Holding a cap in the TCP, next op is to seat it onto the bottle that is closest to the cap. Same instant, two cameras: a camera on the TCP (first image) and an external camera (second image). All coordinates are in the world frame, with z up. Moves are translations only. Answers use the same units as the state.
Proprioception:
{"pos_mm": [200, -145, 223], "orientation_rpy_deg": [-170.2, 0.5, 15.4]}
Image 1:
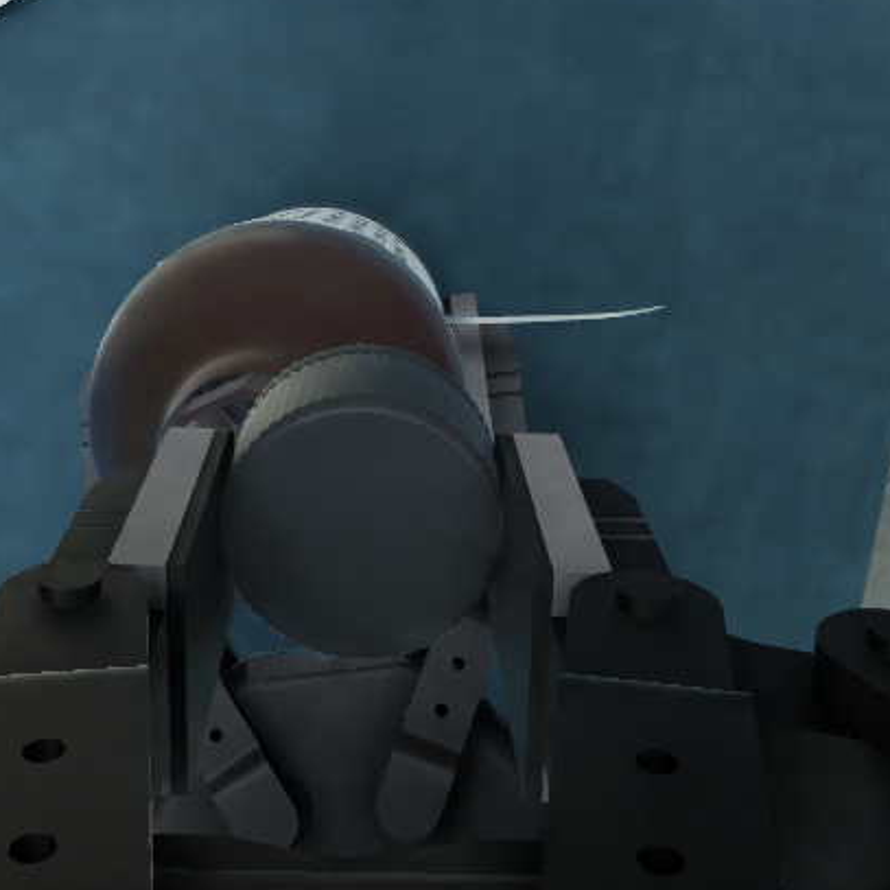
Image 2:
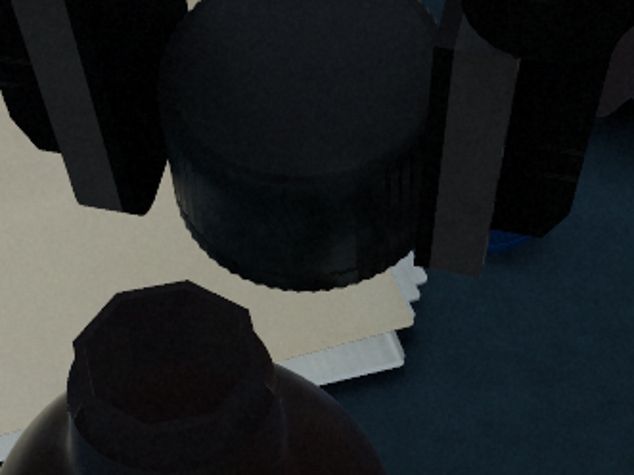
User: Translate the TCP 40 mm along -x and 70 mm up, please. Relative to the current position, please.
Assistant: [-40, 0, 70]

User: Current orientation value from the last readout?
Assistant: [-170.2, 0.5, 15.4]
